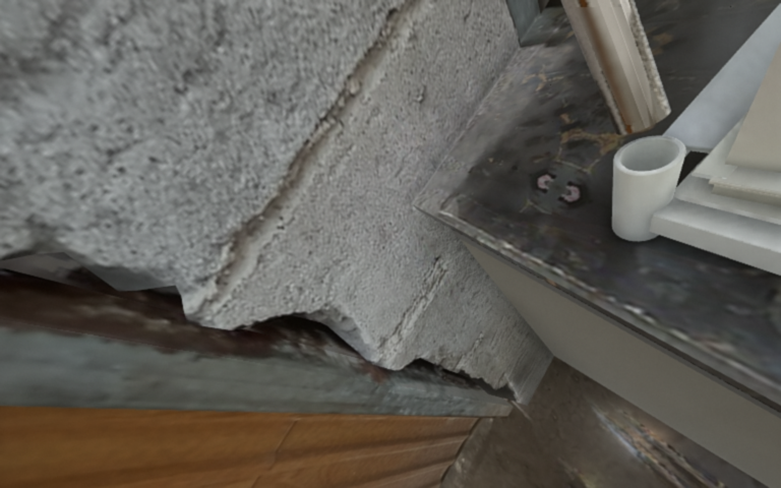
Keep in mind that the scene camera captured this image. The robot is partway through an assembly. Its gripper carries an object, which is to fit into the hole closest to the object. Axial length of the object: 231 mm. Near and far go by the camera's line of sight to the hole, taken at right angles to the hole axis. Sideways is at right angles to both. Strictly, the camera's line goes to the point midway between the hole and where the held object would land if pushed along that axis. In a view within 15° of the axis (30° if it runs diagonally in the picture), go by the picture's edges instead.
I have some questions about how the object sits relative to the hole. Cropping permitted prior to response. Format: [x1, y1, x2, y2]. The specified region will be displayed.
[560, 0, 770, 210]
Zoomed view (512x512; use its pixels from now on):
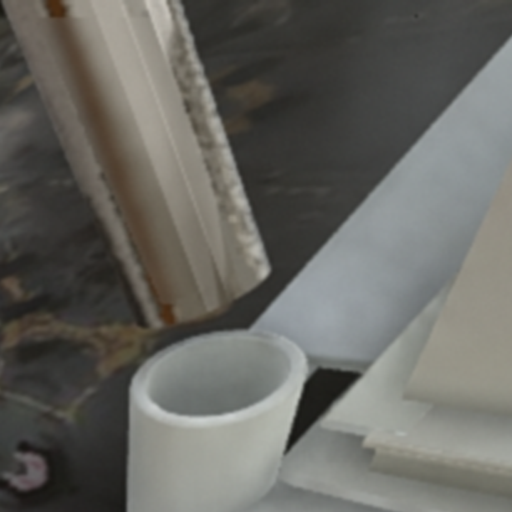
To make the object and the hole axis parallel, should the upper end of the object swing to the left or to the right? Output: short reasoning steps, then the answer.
Lower end at [199, 296]
30 mm back along its center line: [131, 116]
If it were straight, that would be at [220, 107]
The difference has a component of 100.7 px to the left
At about 10.54 px/mm, that's 100.7 / 10.54 = 9.6 mm
Its upper end leans asin(9.6 / 30) = 19° that way, so its lower end points to the right
So: right
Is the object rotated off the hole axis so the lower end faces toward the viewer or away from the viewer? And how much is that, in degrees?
toward, 20 degrees
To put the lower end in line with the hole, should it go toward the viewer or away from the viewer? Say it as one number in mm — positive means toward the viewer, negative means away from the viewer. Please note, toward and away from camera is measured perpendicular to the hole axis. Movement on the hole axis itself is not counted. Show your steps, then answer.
Lower end at [199, 296], hole at [213, 375]
Gap along the axis ≈ 9.2 mm
Pushed straight in, it lands at [194, 340]
Its miss has a component of 38.3 px away from the viewer
Scale that way ≈ 4.61 px/mm
Offset = 38.3 / 4.61 = 8.3 mm
So: 8.3
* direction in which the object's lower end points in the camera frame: [0.61, 0.74, 0.28]
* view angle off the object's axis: 69 degrees
